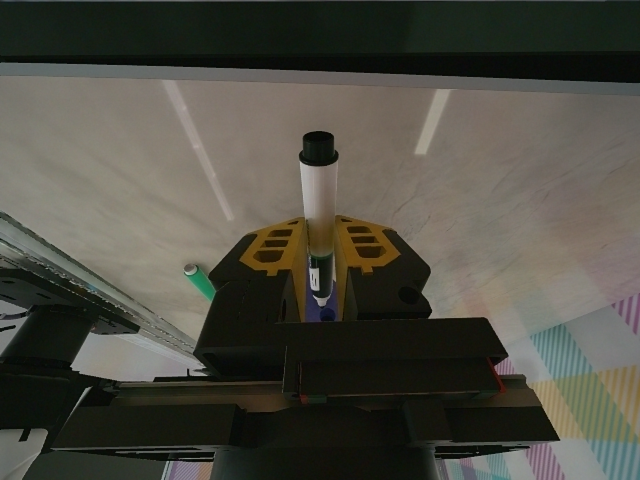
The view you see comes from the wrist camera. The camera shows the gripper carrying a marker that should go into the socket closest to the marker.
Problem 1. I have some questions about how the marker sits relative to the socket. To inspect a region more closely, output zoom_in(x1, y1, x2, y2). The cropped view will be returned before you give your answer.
zoom_in(260, 250, 360, 350)
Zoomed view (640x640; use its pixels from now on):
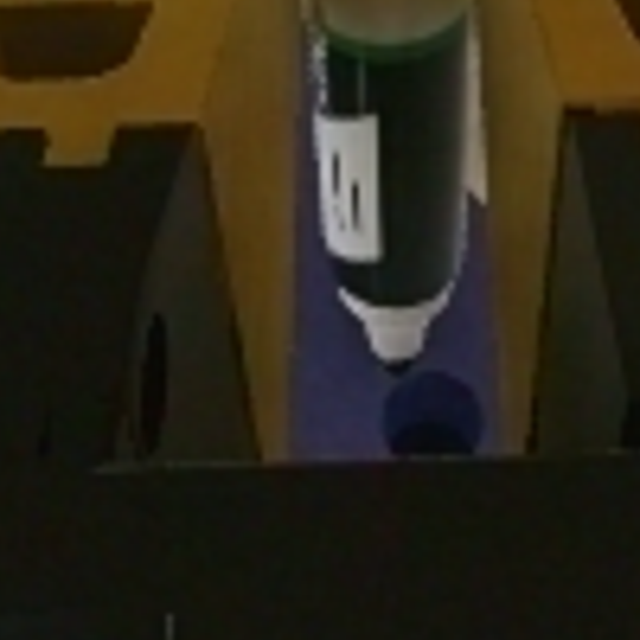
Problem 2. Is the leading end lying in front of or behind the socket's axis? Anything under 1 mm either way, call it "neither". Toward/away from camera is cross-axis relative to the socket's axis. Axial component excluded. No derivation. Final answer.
behind
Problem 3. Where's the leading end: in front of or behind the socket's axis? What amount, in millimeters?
behind, 3.2 mm
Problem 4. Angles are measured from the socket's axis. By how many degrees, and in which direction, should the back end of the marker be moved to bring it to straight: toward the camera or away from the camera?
8.3°, toward the camera
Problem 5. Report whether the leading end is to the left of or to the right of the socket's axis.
left
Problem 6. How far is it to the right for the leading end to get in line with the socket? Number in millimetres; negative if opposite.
4.7
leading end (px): (397, 370)
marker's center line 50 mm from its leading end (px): (391, 115)
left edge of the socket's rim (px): (380, 418)
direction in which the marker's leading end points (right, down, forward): [0.02, 0.72, 0.69]
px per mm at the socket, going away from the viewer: 7.7
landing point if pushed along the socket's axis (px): (397, 394)
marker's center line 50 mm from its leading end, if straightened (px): (401, 177)
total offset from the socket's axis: 5.7 mm
